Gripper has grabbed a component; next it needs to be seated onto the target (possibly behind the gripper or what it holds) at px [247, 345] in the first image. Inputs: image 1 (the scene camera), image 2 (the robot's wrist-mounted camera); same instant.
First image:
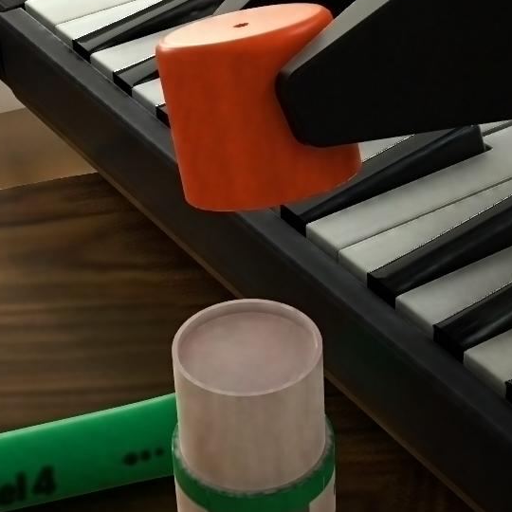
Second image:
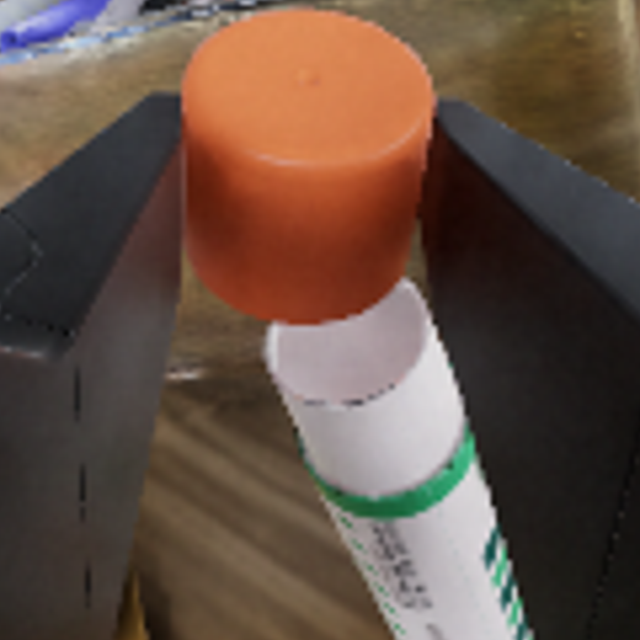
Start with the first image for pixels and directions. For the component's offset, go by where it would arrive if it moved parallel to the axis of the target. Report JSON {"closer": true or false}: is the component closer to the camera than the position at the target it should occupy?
{"closer": false}
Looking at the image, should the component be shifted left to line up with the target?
Yes
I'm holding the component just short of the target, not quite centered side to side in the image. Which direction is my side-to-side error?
Rightward.
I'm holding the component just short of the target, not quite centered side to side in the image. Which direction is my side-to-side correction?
Leftward.
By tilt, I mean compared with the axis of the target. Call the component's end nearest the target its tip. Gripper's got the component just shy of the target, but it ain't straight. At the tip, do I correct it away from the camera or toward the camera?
Away
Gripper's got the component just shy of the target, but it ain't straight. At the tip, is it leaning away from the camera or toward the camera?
Toward
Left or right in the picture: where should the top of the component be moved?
Right
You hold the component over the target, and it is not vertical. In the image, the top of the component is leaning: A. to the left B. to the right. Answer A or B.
A
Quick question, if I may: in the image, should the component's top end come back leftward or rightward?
It should come back 8° rightward.
